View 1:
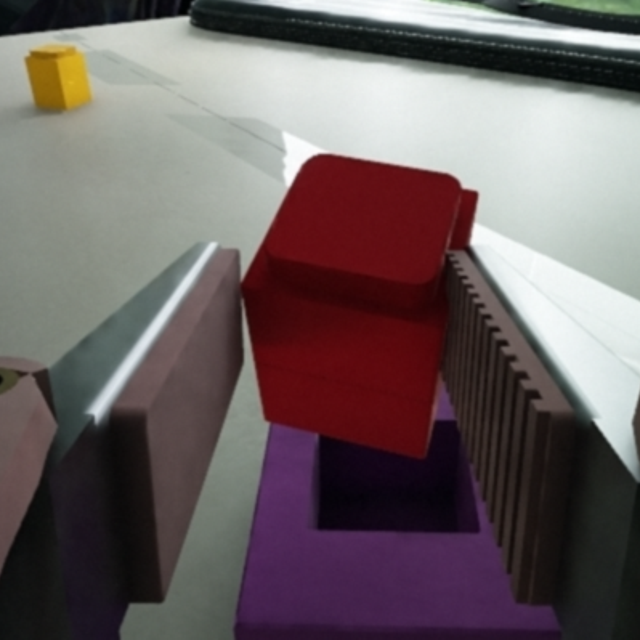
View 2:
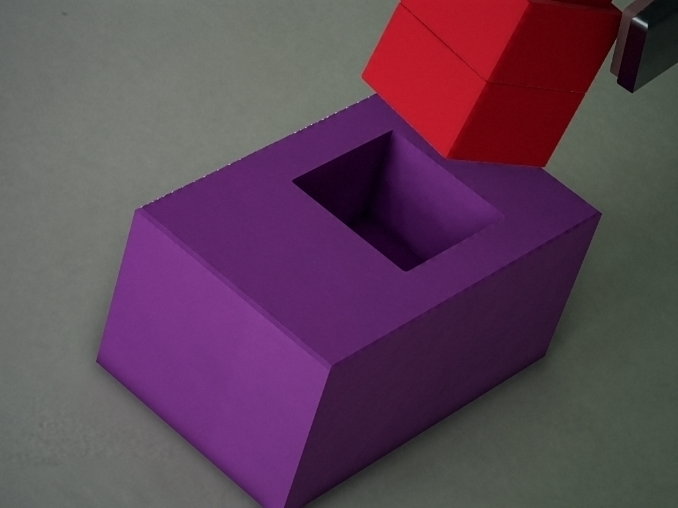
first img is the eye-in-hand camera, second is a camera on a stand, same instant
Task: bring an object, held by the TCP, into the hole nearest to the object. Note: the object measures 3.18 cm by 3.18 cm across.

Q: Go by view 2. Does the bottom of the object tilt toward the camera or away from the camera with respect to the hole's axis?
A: toward
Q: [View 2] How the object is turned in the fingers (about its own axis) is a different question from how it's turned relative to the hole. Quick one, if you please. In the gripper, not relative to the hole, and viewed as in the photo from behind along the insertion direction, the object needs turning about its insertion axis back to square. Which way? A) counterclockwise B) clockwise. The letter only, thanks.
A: A
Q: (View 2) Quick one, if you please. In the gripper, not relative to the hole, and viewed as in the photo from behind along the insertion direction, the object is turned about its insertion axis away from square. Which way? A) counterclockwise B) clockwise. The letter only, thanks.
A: B
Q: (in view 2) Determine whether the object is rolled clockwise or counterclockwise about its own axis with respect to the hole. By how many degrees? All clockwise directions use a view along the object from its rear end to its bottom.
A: clockwise, 14°
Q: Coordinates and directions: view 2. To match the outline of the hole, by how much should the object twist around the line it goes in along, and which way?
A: Anticlockwise, 14°.
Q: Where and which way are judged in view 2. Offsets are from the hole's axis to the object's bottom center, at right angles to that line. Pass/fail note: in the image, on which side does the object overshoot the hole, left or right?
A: Right
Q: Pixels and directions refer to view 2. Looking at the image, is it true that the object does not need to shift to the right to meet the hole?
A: Yes
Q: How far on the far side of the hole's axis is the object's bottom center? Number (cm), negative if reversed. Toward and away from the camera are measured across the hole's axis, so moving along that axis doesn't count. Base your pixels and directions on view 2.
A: -0.3
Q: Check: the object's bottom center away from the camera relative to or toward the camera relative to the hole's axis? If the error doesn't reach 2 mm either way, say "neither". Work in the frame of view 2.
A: toward
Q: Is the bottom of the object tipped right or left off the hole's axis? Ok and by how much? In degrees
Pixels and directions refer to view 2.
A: left, 9°
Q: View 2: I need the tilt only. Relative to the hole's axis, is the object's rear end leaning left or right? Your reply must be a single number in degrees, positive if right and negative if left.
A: 9
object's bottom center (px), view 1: (363, 374)
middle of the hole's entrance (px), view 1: (391, 470)
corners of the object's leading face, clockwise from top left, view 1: (312, 302), (455, 331), (424, 460), (263, 421)
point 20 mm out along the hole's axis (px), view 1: (394, 399)
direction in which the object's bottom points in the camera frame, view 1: [0.01, 0.64, 0.77]
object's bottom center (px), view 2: (452, 122)
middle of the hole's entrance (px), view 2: (399, 198)
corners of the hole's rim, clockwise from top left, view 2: (290, 180), (393, 129), (506, 216), (405, 272)
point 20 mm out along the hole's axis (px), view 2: (422, 129)
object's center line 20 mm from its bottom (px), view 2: (494, 44)
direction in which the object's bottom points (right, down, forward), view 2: [-0.43, 0.81, 0.39]
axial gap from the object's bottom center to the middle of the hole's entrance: 2.7 cm
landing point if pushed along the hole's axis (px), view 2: (420, 214)
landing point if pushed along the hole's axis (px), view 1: (362, 470)
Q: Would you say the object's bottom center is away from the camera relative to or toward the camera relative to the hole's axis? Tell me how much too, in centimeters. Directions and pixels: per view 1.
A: 0.0 cm
